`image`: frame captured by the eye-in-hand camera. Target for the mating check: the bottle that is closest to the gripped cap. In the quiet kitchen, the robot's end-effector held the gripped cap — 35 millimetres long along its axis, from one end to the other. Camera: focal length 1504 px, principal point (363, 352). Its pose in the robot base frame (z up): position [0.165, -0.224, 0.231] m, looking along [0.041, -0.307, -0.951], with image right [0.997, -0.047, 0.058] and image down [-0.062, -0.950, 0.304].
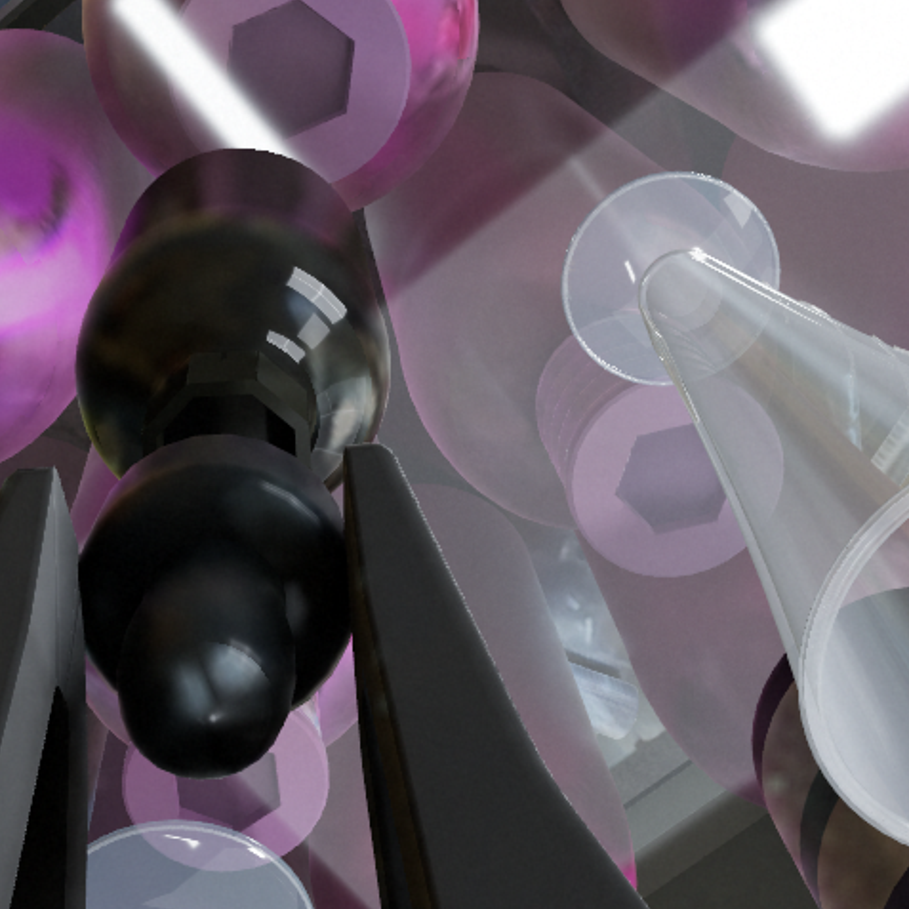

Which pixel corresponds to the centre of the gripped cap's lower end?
(220, 558)
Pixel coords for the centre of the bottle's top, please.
(227, 460)
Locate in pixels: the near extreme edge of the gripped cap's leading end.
(230, 431)
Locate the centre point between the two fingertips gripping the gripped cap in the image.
(206, 499)
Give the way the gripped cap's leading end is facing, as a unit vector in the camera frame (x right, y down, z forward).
[-0.06, -0.16, 0.99]
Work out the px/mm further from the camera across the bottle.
9.7
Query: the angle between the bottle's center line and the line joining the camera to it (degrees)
22°
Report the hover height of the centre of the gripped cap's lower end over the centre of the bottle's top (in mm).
18.3 mm
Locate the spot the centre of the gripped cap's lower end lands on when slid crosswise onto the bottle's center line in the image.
(221, 540)
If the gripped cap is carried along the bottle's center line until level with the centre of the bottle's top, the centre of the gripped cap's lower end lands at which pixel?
(226, 475)
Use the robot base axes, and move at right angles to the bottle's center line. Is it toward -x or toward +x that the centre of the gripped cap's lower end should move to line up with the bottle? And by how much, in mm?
+x, 0.2 mm
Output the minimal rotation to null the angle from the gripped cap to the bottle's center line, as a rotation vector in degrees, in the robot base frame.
[9, -1, 0]
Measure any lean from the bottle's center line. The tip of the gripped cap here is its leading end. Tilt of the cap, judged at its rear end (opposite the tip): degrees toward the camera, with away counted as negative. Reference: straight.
9°
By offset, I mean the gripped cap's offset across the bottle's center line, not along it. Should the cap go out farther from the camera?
No
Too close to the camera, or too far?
Too far.
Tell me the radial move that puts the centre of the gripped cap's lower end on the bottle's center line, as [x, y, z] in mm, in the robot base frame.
[0.2, 1.6, 0.0]
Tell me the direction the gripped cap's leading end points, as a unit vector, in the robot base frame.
[-0.01, -0.15, -0.99]
